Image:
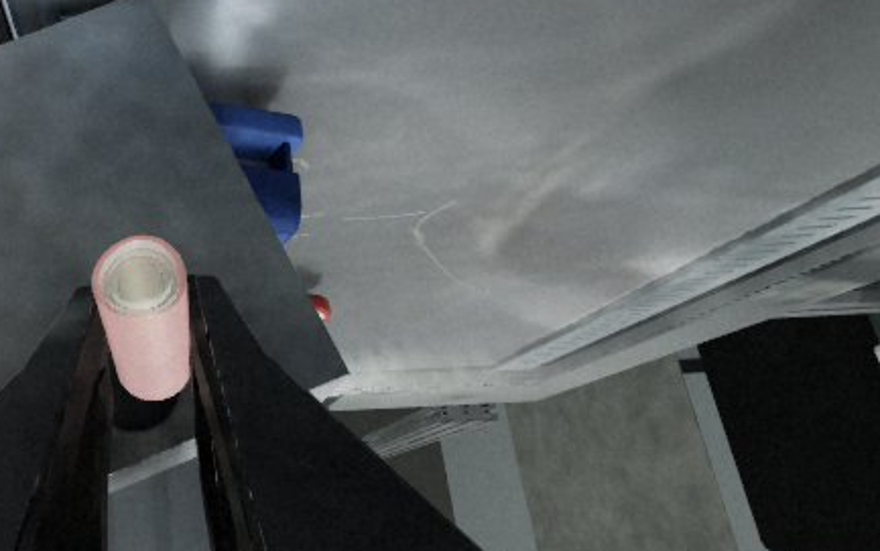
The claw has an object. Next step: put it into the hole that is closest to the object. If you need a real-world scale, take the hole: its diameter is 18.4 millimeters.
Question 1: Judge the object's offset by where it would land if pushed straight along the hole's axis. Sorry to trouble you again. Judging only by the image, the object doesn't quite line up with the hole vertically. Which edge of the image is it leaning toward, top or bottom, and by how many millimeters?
Top, 3 mm
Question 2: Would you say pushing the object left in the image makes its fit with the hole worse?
No
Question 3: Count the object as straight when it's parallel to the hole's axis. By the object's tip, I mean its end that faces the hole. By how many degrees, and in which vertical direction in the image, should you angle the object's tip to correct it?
10° up
